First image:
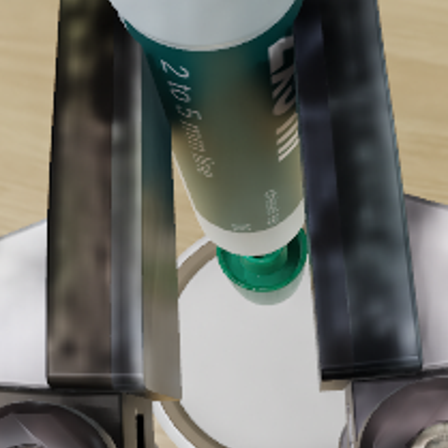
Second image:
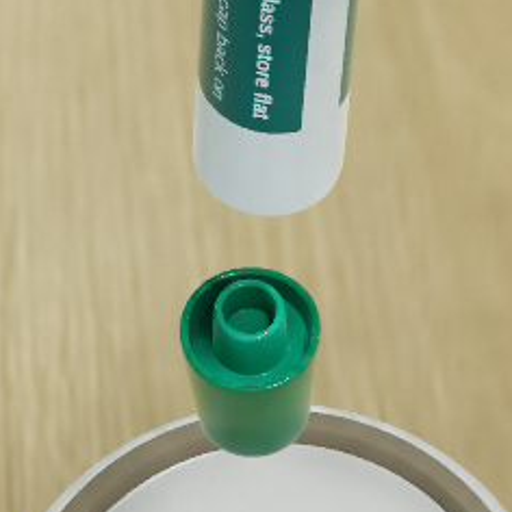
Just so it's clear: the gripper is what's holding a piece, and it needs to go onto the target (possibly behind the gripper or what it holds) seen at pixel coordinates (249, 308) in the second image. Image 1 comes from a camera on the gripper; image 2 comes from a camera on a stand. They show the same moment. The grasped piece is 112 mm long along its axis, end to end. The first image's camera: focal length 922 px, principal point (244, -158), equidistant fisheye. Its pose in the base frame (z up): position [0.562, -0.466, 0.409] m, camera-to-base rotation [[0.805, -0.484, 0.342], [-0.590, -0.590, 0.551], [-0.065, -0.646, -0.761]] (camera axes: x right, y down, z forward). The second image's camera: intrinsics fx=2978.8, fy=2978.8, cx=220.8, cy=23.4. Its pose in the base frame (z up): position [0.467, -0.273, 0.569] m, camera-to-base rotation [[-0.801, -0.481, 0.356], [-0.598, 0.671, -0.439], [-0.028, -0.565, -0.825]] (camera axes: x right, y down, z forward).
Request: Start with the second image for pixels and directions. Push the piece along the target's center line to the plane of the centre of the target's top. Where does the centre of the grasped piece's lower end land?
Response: (271, 300)

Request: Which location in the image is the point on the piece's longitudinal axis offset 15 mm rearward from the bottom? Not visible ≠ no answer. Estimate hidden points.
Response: (273, 83)

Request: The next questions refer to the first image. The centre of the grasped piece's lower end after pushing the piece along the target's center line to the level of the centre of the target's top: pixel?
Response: (262, 256)

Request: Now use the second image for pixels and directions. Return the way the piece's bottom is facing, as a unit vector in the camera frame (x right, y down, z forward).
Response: [-0.03, 0.59, 0.81]

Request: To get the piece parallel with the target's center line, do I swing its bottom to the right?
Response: Yes

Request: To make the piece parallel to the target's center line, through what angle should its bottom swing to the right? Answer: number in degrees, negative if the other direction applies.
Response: 4

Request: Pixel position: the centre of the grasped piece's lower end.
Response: (267, 155)

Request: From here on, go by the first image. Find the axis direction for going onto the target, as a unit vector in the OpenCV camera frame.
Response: [0.06, 0.65, 0.76]

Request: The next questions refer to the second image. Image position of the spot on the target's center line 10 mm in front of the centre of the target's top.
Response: (247, 270)

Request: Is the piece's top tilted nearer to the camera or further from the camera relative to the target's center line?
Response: Further

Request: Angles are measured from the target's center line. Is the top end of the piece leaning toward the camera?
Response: No

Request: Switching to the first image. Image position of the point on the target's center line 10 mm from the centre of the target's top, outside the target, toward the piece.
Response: (258, 228)

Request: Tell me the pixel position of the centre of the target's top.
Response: (260, 241)

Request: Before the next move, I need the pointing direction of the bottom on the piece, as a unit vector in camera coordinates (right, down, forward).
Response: [0.05, 0.59, 0.80]

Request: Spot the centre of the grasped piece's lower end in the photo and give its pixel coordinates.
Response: (251, 202)

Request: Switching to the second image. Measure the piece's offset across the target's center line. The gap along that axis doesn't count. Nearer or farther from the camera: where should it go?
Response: nearer

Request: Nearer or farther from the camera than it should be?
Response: farther

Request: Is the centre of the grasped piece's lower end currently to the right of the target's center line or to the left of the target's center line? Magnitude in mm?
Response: 3.0 mm right

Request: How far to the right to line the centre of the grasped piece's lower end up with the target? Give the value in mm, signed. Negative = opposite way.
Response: -3.0

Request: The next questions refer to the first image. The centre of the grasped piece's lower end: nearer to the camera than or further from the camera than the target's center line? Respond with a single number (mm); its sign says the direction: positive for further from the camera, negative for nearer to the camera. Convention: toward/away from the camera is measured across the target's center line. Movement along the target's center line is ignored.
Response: -3.2

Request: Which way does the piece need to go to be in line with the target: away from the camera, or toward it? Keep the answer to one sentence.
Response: It needs to go away from the camera.
